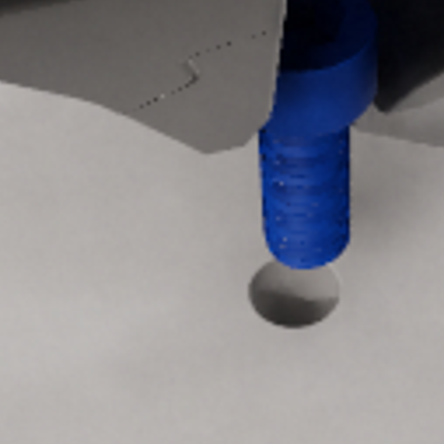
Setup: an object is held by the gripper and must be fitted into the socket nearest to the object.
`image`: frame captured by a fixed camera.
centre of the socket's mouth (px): [294, 289]
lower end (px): [306, 235]
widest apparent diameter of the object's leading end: 87 px
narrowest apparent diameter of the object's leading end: 67 px
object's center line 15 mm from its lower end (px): [303, 126]
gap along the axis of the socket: 13.9 mm
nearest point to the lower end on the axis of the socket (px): [288, 201]
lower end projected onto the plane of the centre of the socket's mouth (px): [311, 322]

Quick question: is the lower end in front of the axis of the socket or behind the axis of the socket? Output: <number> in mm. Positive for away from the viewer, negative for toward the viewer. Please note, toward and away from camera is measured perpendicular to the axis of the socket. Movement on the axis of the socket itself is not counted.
-4.2

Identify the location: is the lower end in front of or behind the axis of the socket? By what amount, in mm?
in front, 4.2 mm

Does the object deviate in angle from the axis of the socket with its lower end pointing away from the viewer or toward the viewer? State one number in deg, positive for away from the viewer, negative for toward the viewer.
0
